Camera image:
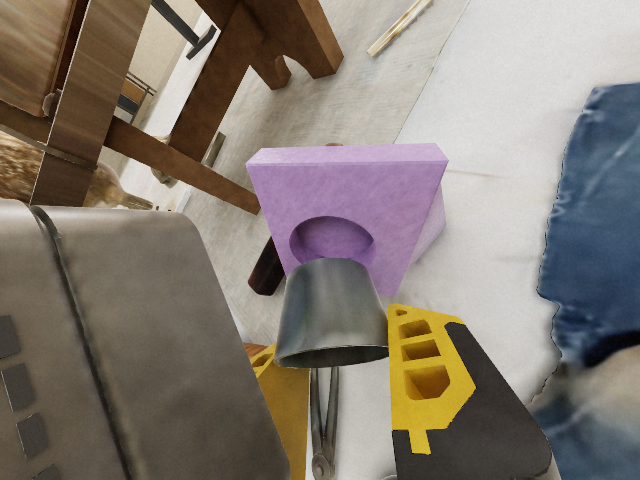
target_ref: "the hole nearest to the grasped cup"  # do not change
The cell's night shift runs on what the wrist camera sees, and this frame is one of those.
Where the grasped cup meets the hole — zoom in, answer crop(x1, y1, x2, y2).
crop(240, 150, 470, 380)
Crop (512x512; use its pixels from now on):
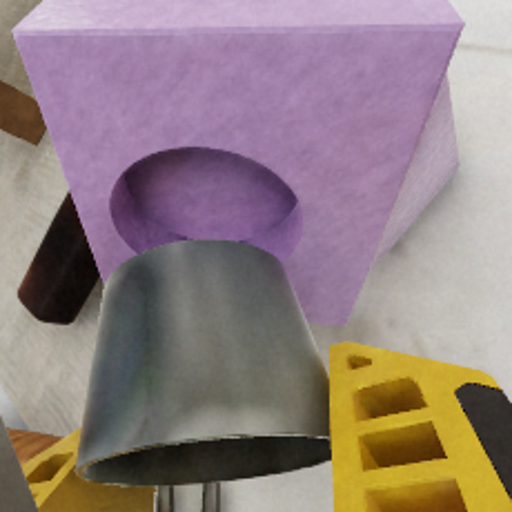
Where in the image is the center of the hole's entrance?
[203, 224]
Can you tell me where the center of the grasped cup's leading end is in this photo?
[195, 286]
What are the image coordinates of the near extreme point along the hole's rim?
[215, 148]
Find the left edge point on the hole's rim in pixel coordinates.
[109, 208]
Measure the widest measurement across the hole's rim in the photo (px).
195 px
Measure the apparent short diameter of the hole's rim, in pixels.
130 px
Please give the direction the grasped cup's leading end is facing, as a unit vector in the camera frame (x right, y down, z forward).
[-0.07, -0.76, 0.64]
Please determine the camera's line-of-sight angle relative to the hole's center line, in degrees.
49 degrees
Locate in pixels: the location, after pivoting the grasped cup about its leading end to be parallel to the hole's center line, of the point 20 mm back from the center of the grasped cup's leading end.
[184, 353]
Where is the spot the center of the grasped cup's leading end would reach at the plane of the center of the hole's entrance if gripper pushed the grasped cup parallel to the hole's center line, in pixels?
[202, 239]
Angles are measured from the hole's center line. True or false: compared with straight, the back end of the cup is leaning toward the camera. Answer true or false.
false
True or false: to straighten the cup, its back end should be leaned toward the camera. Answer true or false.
true
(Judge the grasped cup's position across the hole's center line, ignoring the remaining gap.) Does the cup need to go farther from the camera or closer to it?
Closer to the camera, by 7.4 mm.
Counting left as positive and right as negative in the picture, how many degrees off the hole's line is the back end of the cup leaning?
-14°
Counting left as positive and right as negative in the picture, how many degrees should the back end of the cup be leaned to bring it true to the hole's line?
14°
